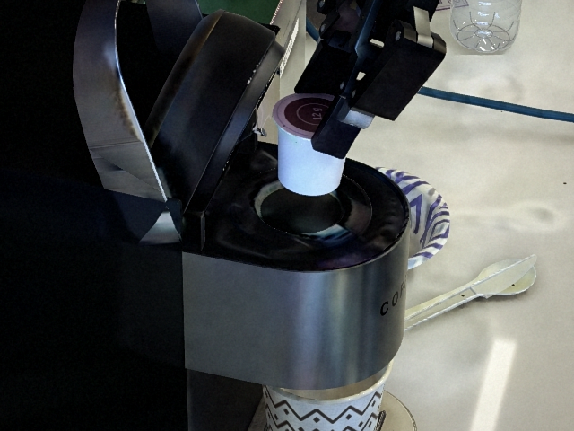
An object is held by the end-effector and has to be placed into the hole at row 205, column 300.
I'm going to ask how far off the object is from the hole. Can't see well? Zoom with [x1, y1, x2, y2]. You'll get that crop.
[210, 90, 380, 260]
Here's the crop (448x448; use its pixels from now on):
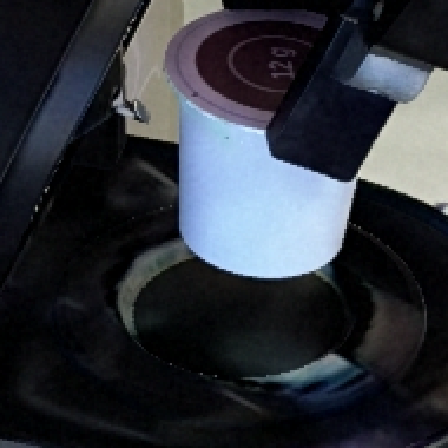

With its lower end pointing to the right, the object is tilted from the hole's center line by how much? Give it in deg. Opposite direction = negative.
-4

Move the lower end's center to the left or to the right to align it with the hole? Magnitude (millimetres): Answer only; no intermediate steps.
left, 4.5 mm

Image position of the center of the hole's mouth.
(238, 302)

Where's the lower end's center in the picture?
(260, 232)

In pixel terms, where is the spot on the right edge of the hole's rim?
(360, 305)

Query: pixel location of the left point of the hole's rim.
(117, 299)

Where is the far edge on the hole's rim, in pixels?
(240, 232)

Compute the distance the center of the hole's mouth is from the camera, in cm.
114.8 cm

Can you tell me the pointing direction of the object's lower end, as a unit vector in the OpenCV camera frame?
[-0.09, 0.81, 0.58]

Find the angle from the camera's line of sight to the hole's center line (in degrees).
54 deg

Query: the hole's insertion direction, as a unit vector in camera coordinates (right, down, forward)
[-0.01, 0.80, 0.60]

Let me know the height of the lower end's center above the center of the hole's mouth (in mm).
19.4 mm

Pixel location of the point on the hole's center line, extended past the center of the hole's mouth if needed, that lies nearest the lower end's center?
(240, 232)

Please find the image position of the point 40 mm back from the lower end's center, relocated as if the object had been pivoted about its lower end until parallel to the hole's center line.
(264, 84)
